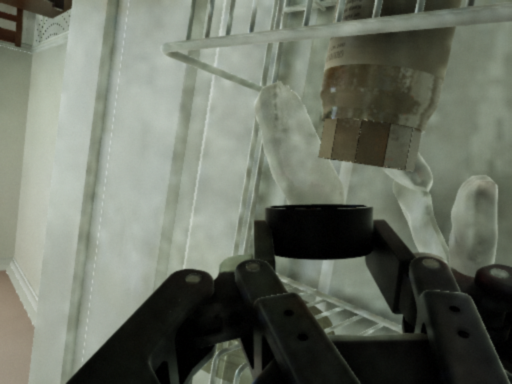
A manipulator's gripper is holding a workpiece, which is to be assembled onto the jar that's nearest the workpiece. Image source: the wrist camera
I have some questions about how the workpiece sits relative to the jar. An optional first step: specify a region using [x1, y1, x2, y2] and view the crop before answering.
[250, 40, 510, 300]
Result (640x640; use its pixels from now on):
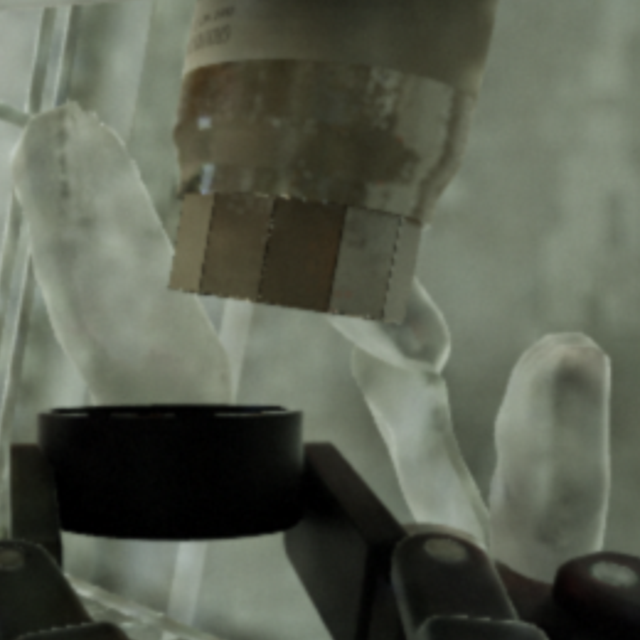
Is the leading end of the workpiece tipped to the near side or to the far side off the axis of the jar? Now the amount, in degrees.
Far side, 4 degrees
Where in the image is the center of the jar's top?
(281, 306)
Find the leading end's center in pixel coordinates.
(166, 409)
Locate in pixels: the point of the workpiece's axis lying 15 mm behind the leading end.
(168, 497)
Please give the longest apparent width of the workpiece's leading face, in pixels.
267 px
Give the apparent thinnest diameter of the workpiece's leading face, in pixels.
12 px
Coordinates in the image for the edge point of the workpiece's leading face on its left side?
(38, 410)
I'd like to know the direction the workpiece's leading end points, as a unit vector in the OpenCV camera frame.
[-0.02, -1.00, -0.01]
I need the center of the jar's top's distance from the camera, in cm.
16.8 cm
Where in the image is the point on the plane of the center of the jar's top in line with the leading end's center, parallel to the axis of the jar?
(187, 291)
